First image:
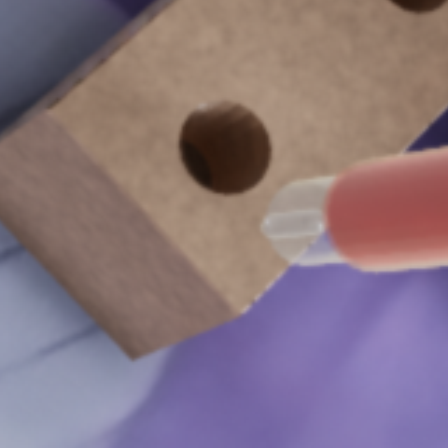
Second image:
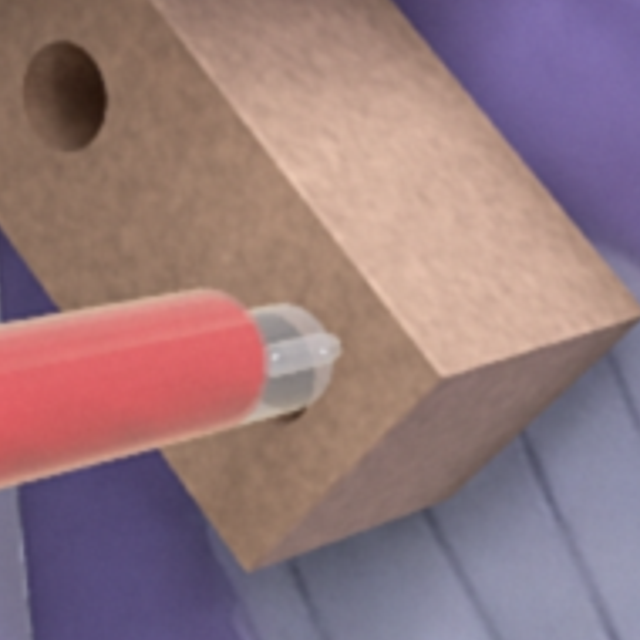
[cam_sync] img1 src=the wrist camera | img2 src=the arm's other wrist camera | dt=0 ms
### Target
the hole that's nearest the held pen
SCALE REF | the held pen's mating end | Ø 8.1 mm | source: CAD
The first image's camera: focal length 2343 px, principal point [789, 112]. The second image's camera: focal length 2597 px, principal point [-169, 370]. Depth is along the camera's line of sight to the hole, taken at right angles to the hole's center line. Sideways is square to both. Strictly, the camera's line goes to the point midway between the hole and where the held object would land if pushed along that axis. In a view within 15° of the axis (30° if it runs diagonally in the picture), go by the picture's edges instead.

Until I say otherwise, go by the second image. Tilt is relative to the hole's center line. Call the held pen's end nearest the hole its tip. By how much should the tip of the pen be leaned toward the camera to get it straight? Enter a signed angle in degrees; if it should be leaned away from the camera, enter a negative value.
8.2°
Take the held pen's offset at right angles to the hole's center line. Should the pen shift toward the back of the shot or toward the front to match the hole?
Toward the back
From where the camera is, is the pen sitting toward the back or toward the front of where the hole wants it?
front
